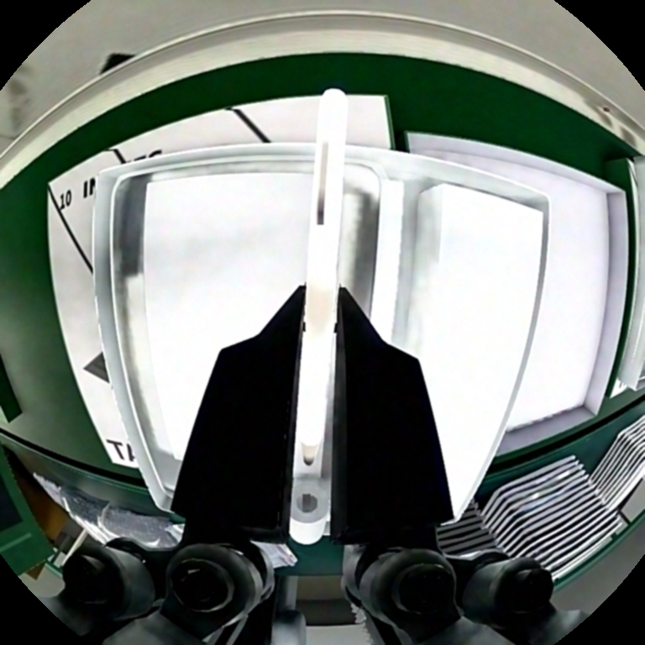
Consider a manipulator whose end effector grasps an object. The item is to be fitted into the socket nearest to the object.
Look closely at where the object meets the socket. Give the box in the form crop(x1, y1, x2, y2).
crop(230, 420, 370, 560)
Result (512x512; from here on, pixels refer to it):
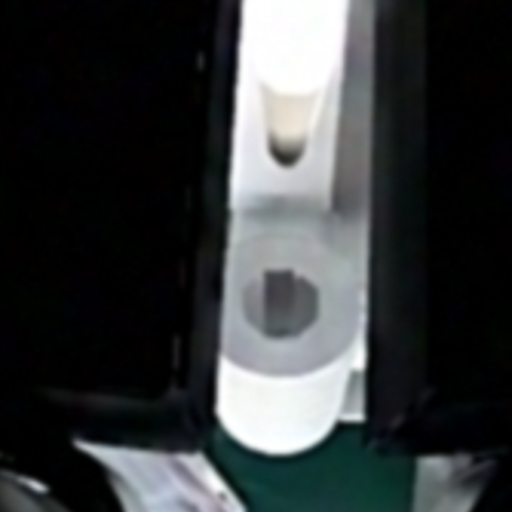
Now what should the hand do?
Tilt the object's tail end 15° towards the camera, pivoting on its leading end. Shift the object 8.9 mm towards the camera. Then guide it straight in.
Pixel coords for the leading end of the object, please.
(286, 158)
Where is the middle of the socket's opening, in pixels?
(280, 303)
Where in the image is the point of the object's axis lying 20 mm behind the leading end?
(295, 16)
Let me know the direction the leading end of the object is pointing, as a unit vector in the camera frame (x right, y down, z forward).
[-0.07, 0.95, 0.32]
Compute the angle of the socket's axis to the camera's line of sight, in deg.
19°
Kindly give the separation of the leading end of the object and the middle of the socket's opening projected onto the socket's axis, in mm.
22.2 mm
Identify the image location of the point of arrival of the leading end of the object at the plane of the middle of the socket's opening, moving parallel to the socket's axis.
(284, 238)
